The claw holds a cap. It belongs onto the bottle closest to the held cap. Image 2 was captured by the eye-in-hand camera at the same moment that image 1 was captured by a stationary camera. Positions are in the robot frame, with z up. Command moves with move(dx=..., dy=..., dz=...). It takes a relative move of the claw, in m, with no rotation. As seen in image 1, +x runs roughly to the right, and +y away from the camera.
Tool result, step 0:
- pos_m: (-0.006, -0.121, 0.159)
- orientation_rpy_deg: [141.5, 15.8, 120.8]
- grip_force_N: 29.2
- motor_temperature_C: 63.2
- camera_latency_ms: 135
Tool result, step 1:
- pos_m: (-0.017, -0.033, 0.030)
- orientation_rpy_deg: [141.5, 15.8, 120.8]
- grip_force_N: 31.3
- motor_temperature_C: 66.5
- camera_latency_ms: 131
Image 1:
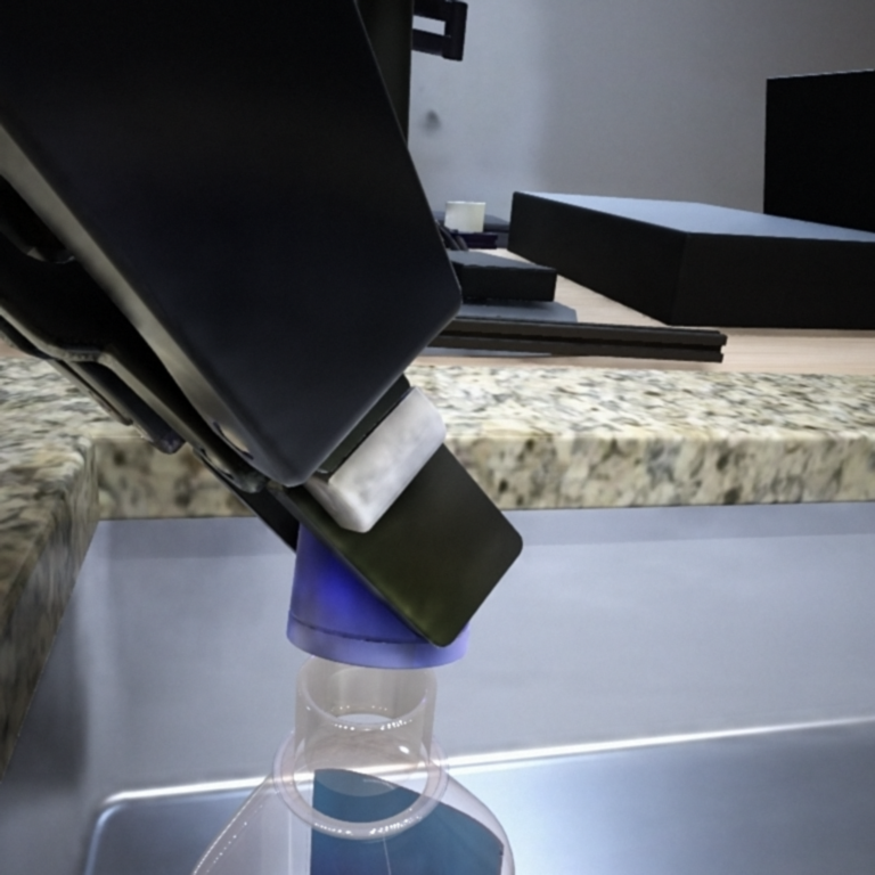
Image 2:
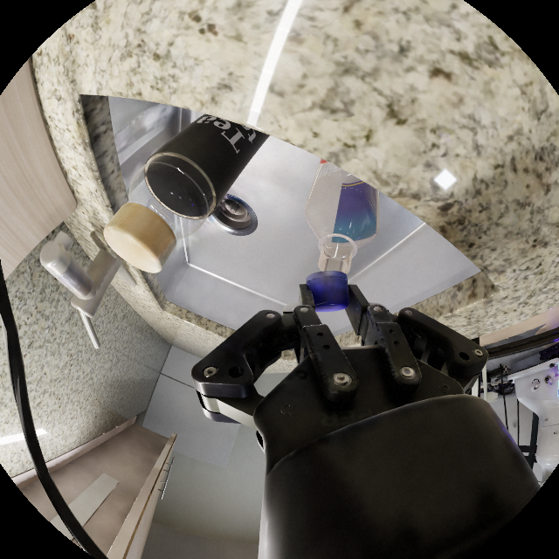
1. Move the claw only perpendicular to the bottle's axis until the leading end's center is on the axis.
move(dx=-0.001, dy=0.004, dz=0.000)
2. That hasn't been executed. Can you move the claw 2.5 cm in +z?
move(dx=0.000, dy=0.000, dz=0.025)
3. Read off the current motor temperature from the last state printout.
66.5 C
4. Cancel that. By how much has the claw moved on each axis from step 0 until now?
(-0.011, 0.088, -0.129)
